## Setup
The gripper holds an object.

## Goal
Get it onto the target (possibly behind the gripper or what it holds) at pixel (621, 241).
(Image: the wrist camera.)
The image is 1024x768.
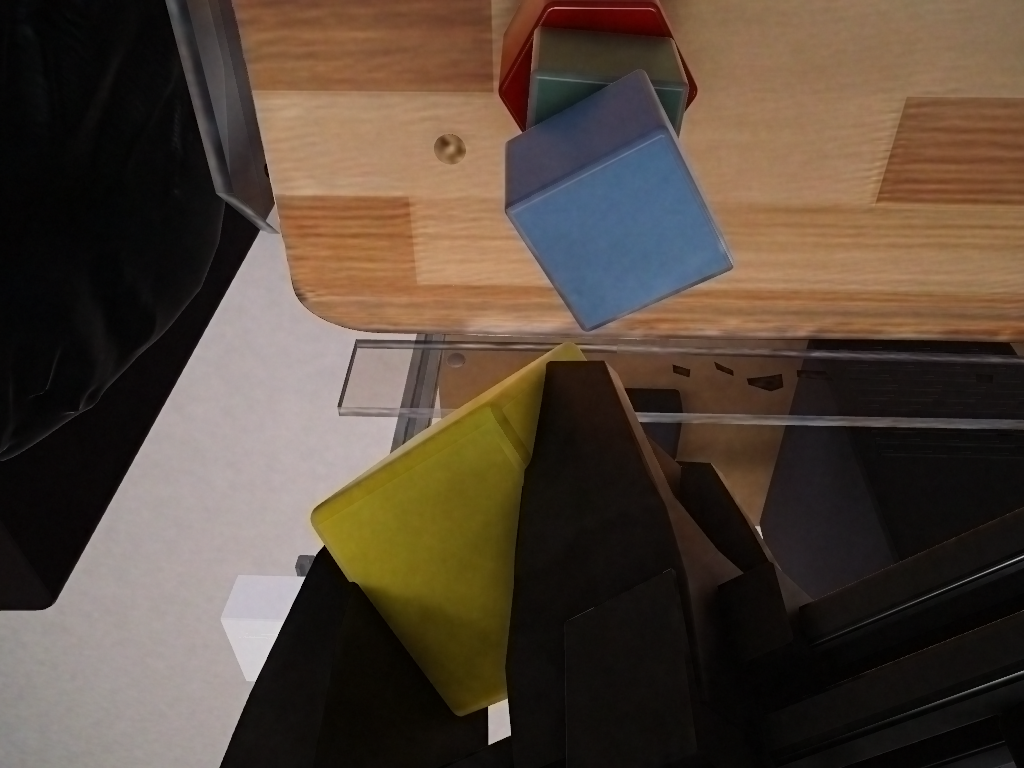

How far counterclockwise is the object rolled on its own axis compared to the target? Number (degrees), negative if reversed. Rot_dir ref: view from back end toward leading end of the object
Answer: 10
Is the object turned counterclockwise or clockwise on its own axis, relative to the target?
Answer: counterclockwise
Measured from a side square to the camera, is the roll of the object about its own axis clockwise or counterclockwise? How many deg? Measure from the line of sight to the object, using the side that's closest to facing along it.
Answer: clockwise, 18°
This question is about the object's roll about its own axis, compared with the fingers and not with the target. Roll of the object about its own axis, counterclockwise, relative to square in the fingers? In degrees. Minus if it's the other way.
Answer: -2
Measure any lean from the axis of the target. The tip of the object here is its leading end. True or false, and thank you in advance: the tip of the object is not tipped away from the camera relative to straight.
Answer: False
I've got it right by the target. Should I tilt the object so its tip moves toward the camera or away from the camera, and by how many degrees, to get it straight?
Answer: Tip toward the camera, 23°
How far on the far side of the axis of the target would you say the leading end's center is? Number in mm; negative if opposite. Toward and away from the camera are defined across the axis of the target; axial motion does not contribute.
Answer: 11.7
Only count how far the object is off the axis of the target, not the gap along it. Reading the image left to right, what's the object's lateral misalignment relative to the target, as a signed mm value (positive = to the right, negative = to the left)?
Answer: -12.0 mm
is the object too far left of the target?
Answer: yes
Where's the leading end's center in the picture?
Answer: (550, 477)
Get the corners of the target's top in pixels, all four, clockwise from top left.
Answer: (500, 211), (667, 125), (738, 270), (584, 337)
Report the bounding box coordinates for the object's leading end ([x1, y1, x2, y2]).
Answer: [417, 335, 697, 602]
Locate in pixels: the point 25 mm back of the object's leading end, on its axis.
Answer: (475, 562)
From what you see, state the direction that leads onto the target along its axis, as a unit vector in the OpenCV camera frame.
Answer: [0.05, -0.64, 0.77]
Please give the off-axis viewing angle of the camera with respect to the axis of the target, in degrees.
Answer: 31°
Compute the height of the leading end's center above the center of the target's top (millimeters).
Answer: 42.1 mm
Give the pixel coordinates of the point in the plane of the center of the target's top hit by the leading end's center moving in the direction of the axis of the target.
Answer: (553, 303)
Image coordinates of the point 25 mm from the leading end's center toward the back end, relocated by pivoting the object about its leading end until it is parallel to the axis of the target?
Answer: (547, 634)
